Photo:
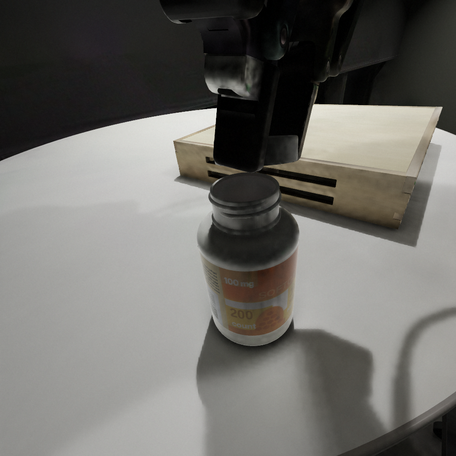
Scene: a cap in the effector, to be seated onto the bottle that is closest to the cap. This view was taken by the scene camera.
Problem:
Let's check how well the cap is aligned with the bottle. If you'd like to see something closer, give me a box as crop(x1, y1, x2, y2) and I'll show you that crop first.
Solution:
crop(180, 80, 330, 230)
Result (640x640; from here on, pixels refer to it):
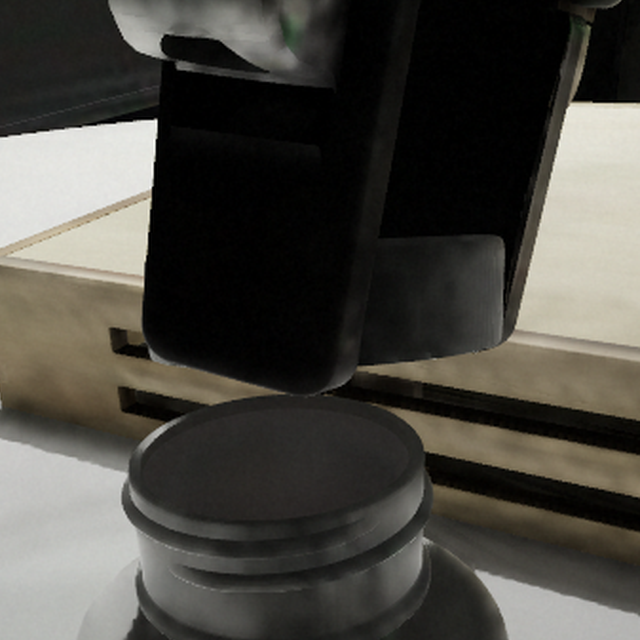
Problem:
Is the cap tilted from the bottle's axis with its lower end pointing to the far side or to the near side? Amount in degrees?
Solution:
14 degrees to the near side
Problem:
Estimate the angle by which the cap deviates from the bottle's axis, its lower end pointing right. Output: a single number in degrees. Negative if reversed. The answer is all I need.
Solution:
-1
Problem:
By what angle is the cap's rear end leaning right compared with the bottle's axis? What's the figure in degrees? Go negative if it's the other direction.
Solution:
+1
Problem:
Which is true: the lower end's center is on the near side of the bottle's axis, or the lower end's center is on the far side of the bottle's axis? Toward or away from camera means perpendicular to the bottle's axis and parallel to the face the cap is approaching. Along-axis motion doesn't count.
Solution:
Far side
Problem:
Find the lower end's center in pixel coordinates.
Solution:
[322, 346]
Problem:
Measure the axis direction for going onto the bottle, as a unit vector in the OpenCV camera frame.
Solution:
[0.09, 0.81, 0.57]
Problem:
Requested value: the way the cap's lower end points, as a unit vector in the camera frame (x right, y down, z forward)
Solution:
[0.06, 0.93, 0.35]
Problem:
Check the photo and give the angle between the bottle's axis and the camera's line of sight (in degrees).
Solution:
64
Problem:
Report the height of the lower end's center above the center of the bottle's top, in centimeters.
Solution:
1.0
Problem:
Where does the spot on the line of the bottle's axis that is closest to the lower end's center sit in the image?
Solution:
[268, 372]
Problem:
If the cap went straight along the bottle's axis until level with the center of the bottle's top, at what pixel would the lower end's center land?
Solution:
[325, 424]
